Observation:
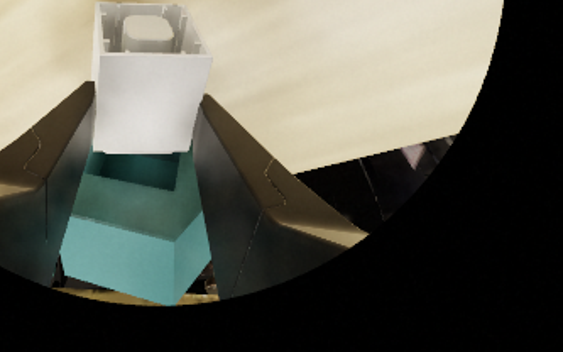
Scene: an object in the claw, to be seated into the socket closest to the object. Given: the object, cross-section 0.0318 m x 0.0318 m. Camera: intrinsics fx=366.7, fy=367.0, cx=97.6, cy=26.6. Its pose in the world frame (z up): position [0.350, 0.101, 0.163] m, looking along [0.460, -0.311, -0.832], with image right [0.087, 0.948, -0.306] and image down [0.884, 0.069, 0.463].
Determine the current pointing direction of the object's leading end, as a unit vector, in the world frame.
[0.99, -0.15, -0.01]
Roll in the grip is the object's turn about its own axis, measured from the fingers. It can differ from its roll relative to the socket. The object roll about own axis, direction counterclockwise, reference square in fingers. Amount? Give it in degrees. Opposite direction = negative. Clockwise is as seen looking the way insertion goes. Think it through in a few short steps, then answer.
Across its leading end, its midline runs from (98, 125) to (168, 126)
Square in the fingers, that would run from (98, 121) to (169, 130)
So it's rolled about 10° counterclockwise
Final answer: +10
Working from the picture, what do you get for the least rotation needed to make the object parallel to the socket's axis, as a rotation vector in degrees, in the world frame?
[0, -1, 9]
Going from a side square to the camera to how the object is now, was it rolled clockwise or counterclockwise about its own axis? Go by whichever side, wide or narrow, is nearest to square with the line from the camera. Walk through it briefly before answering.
Across its leading end, its midline runs from (98, 125) to (168, 126)
Square to the camera, that would run from (98, 119) to (169, 132)
So it's rolled about 13° counterclockwise
Final answer: counterclockwise
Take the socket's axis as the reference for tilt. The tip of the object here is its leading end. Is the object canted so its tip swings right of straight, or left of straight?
Left
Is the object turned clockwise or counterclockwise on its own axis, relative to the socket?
counterclockwise
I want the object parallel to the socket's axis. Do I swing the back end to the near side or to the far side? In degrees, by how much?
3 degrees to the far side
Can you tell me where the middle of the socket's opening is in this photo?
(134, 143)
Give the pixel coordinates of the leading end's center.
(133, 125)
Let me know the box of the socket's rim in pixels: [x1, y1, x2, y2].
[74, 107, 185, 191]
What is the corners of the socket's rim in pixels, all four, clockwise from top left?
(103, 107), (185, 119), (174, 191), (74, 171)
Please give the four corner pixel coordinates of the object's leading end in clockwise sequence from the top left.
(97, 100), (162, 101), (176, 154), (99, 154)
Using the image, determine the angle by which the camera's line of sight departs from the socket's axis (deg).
45
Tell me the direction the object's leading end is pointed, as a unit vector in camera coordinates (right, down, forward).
[-0.05, 0.86, 0.51]
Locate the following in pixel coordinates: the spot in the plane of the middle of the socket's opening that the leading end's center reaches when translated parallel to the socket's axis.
(134, 143)
